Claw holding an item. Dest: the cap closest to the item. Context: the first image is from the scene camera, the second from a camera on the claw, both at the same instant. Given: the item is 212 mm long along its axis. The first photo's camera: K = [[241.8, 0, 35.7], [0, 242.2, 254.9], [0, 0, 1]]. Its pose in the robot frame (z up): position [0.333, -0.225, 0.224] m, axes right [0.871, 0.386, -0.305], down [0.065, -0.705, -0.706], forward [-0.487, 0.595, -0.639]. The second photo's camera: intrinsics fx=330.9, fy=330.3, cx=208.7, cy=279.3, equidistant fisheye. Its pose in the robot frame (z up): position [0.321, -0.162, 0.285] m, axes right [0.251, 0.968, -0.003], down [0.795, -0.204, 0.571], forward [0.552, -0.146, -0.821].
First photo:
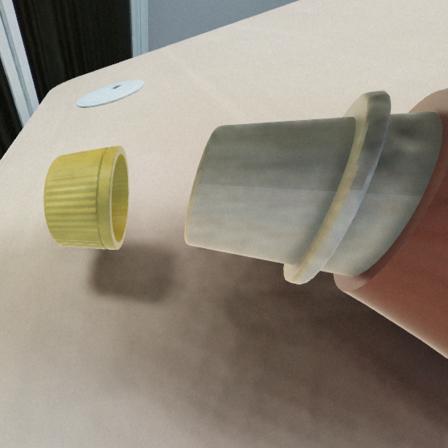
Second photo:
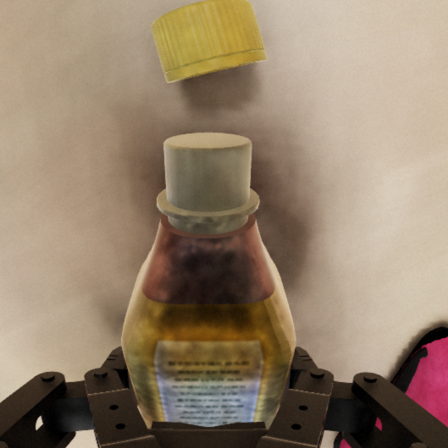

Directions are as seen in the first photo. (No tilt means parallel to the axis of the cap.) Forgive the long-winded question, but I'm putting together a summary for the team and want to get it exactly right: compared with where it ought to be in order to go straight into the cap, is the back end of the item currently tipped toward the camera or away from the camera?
Toward
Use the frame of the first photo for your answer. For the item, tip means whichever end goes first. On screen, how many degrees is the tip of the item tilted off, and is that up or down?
8°, up
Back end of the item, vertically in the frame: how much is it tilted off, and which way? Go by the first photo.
8°, down
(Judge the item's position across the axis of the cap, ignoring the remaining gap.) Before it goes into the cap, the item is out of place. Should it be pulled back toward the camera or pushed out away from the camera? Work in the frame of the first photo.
Pushed out
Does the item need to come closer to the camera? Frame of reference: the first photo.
No.
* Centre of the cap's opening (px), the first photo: (121, 199)
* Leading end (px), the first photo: (201, 189)
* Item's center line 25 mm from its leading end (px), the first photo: (380, 201)
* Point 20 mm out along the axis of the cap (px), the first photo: (200, 196)
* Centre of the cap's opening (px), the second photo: (216, 70)
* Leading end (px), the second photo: (207, 139)
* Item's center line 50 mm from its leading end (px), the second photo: (208, 279)
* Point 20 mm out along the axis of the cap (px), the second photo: (232, 131)
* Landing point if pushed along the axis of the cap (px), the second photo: (189, 76)
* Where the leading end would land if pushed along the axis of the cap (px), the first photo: (113, 194)
